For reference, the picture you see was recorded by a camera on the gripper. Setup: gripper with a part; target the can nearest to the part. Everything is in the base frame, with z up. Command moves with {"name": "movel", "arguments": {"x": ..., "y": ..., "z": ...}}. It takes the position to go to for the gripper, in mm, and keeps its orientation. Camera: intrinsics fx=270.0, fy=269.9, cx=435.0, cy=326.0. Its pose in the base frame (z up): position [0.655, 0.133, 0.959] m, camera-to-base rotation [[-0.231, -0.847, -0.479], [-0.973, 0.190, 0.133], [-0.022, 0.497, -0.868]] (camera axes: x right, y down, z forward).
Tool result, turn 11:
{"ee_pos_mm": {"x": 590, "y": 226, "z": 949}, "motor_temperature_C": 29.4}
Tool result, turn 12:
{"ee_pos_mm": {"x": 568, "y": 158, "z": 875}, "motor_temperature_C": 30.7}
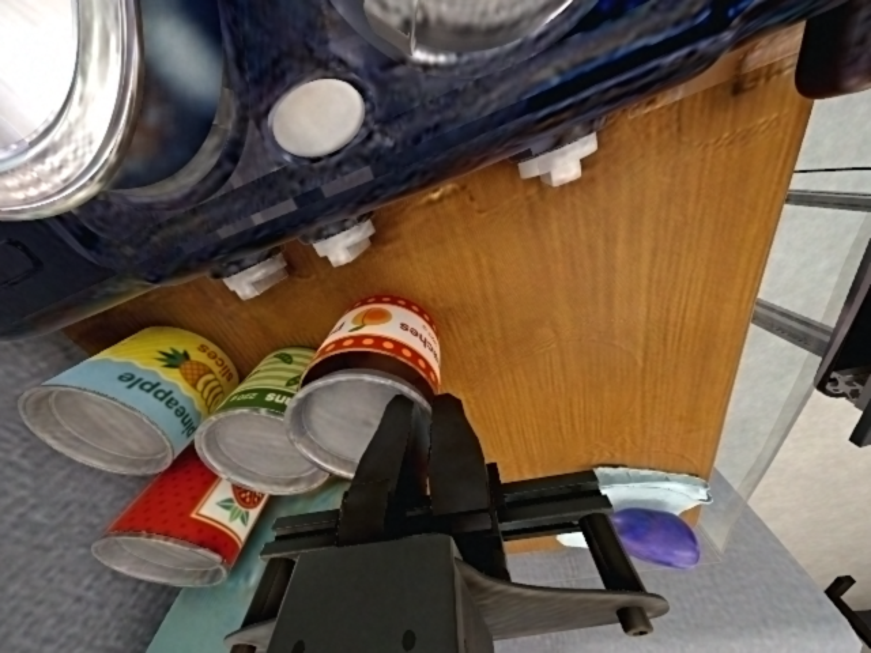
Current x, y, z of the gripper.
{"x": 568, "y": 158, "z": 875}
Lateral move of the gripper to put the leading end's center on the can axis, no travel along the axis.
{"name": "movel", "arguments": {"x": 572, "y": 157, "z": 875}}
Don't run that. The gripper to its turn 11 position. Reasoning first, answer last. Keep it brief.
Now at {"x": 568, "y": 158, "z": 875}
Move by {"x": 22, "y": 68, "z": 74}
x: 568 + 22 = 590
y: 158 + 68 = 226
z: 875 + 74 = 949
So: {"name": "movel", "arguments": {"x": 590, "y": 226, "z": 949}}
